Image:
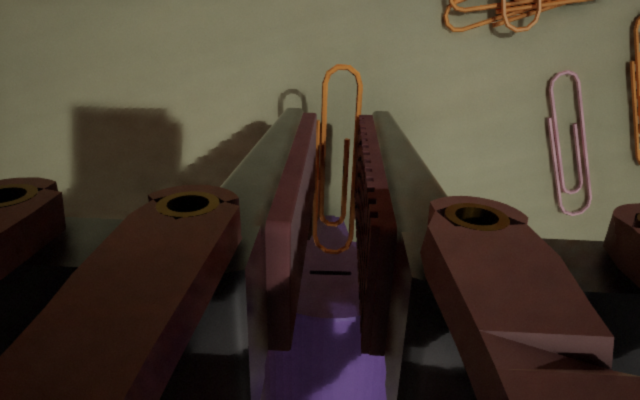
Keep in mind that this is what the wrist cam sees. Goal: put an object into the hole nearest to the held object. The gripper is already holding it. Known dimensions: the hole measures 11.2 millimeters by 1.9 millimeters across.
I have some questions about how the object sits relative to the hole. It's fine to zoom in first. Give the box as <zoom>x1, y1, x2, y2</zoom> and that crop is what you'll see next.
<zoom>250, 90, 460, 300</zoom>
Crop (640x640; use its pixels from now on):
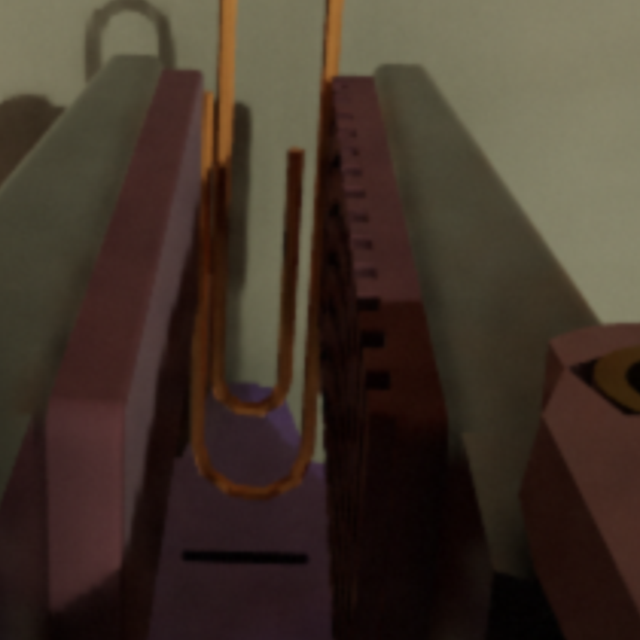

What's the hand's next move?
Turn the object 6.3 degrees anticlockwise, as seen from its tail end. Then slide it straight in.

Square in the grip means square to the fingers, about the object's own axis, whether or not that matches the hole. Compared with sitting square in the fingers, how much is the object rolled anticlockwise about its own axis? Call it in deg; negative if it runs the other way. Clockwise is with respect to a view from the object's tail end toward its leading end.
-5.0

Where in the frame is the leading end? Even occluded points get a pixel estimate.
(249, 498)

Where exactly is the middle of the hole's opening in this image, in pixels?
(244, 557)

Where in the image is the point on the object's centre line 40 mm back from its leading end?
(269, 22)

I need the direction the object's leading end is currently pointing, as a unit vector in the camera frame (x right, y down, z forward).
[-0.03, 0.91, 0.41]

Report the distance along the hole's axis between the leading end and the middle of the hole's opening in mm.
6 mm

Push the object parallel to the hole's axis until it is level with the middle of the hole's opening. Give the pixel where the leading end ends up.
(247, 556)

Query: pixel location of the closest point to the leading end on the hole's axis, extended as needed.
(246, 499)

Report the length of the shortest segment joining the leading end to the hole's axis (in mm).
0 mm
